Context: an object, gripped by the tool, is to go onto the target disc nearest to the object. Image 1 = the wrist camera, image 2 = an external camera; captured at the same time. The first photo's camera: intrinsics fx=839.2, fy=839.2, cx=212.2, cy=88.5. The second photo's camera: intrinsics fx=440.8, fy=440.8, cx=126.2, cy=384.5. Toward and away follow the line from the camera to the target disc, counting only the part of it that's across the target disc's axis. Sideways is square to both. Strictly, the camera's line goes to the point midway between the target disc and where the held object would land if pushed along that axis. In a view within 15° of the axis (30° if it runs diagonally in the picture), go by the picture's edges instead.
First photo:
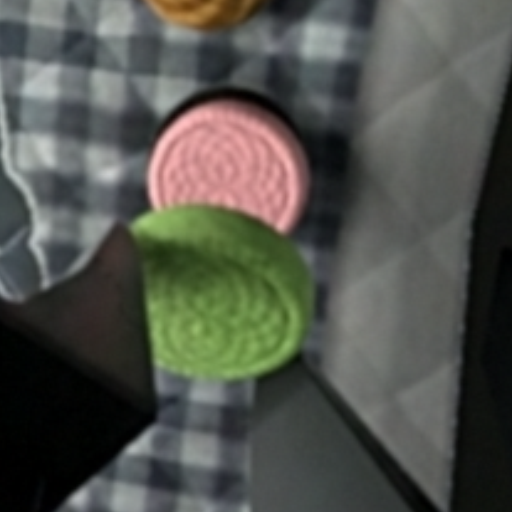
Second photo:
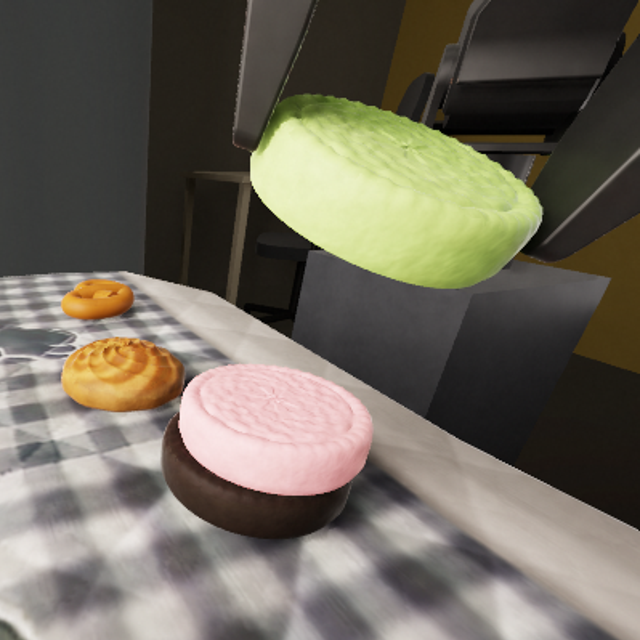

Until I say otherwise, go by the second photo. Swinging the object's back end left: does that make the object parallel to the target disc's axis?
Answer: yes

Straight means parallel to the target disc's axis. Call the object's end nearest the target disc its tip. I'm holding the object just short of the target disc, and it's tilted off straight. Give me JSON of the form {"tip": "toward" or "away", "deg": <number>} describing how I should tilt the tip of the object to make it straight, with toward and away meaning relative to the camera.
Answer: {"tip": "toward", "deg": 16}

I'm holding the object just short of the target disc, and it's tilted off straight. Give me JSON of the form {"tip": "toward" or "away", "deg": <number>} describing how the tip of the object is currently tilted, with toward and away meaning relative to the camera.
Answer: {"tip": "away", "deg": 16}

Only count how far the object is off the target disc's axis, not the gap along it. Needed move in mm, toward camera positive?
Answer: -1.9 mm

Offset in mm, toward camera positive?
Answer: 1.9 mm
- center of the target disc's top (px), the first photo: (225, 187)
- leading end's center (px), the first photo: (211, 277)
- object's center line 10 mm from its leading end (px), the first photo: (203, 315)
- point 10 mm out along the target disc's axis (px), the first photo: (217, 199)
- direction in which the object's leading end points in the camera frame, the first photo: [0.15, -0.56, 0.81]
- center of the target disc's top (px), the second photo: (274, 398)
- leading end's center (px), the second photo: (365, 210)
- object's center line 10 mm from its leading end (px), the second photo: (407, 148)
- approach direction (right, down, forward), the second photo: [-0.02, 0.89, 0.46]
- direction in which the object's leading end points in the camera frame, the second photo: [-0.22, 0.64, 0.74]
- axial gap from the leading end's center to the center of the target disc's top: 38.3 mm
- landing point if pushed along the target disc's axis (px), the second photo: (315, 411)
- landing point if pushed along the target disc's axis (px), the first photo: (240, 218)
